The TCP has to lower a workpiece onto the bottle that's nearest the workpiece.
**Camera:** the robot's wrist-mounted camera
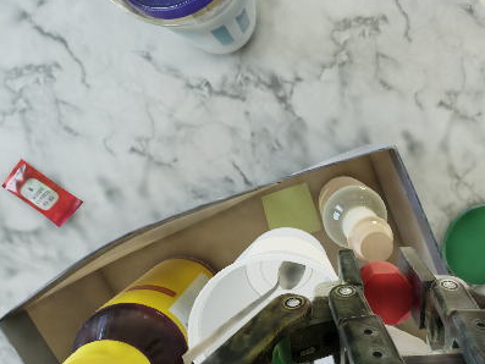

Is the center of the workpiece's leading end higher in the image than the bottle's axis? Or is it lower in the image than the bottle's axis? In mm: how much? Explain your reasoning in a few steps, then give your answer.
Leading end at x=378, y=285, bottle at x=376, y=247
Gap along the axis ≈ 28.6 mm
Pushed straight on, it lands at x=367, y=265
Its miss has a component of 17.9 px toward the bottom of the picture
Scale that way ≈ 1.8 px/mm
Offset = 17.9 / 1.8 = 9.9 mm
So: 9.9 mm lower
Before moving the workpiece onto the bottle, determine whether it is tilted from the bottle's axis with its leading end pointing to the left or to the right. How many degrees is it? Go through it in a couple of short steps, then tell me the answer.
Leading end at x=378, y=285
10 mm back along its center line: x=382, y=294
If it were straight, that would be at x=383, y=294
The difference has a component of 0.1 px to the left
At about 2.31 px/mm, that's 0.1 / 2.31 = 0.0 mm
Its back end leans asin(0.0 / 10) = 0° that way
So: 0°
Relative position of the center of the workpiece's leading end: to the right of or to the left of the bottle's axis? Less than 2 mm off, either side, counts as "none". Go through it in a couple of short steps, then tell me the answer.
Leading end at x=378, y=285, bottle at x=376, y=247
Gap along the axis ≈ 28.6 mm
Pushed straight on, it lands at x=367, y=265
Its miss has a component of 8.7 px to the left
Scale that way ≈ 1.86 px/mm
Offset = 8.7 / 1.86 = 4.7 mm
So: Left
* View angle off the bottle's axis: 19°
